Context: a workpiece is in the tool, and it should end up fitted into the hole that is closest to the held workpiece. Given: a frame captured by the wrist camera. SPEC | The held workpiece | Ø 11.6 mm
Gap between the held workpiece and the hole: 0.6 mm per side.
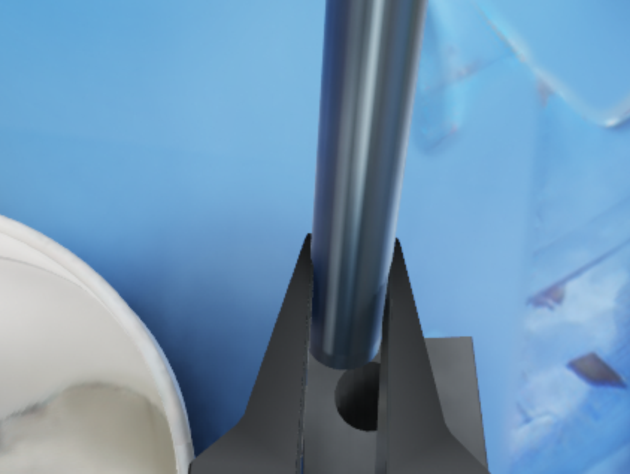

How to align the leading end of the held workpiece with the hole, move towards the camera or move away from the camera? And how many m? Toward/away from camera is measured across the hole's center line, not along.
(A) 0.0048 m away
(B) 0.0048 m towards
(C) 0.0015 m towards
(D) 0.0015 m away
D
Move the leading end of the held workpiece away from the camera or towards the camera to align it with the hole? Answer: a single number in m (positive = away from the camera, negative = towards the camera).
0.0015
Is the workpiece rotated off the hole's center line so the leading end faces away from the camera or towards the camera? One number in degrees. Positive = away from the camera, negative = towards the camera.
-12
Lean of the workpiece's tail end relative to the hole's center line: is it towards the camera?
No
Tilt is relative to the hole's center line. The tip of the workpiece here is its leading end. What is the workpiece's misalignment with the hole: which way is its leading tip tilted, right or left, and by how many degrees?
Left, 5 degrees
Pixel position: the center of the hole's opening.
(369, 395)
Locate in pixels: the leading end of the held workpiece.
(343, 337)
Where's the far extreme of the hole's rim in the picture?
(368, 361)
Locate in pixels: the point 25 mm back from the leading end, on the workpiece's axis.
(354, 224)
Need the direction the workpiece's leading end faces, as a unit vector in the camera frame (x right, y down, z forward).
[-0.08, 0.78, 0.62]
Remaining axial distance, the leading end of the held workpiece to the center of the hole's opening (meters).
0.0277 m
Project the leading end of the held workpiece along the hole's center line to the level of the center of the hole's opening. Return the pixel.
(347, 404)
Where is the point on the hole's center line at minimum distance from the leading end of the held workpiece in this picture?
(369, 328)
